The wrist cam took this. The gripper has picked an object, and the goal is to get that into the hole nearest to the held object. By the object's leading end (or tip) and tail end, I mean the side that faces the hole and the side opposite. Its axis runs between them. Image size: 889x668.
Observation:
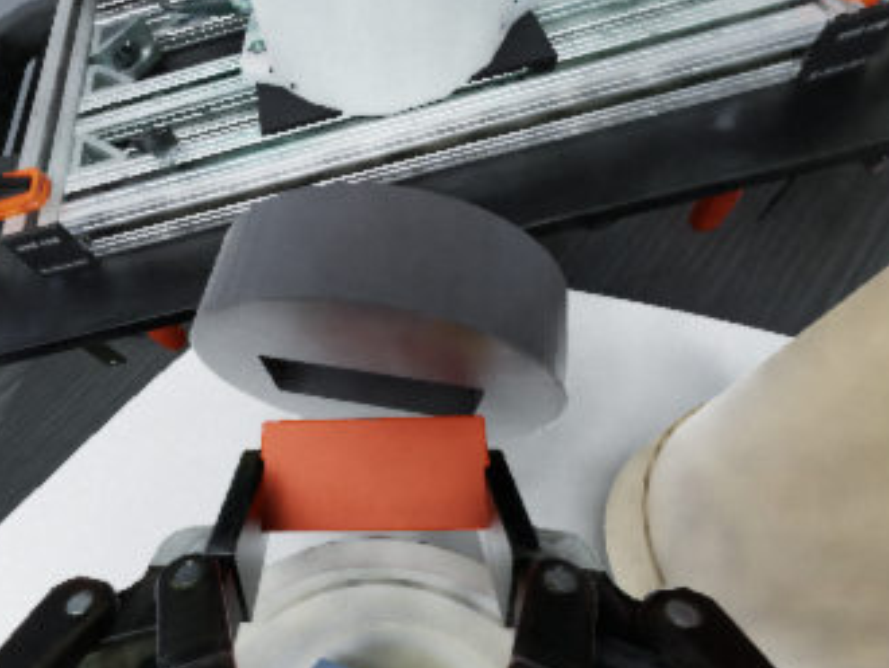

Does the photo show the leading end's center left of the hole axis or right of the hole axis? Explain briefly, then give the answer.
Leading end at (372, 423), hole at (369, 390)
Gap along the axis ≈ 9.1 mm
Pushed straight in, it lands at (378, 393)
Its miss has a component of 8.6 px right
Scale that way ≈ 3.39 px/mm
Offset = 8.6 / 3.39 = 2.5 mm
Answer: Right
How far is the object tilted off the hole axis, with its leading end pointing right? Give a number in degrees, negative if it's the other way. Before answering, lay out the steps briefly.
Leading end at (372, 423)
20 mm back along its center line: (375, 497)
If it were straight, that would be at (360, 495)
The difference has a component of 15.3 px right
At about 3.67 px/mm, that's 15.3 / 3.67 = 4.2 mm
Its tail end leans asin(4.2 / 20) = 12° that way, so its leading end points left
Answer: -12
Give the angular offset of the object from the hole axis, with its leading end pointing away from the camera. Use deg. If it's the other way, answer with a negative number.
-8
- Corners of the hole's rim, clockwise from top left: (257, 354), (485, 389), (471, 421), (279, 390)
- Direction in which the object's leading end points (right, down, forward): [-0.02, -0.94, 0.33]
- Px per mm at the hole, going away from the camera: 1.1
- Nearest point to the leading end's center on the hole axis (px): (364, 420)
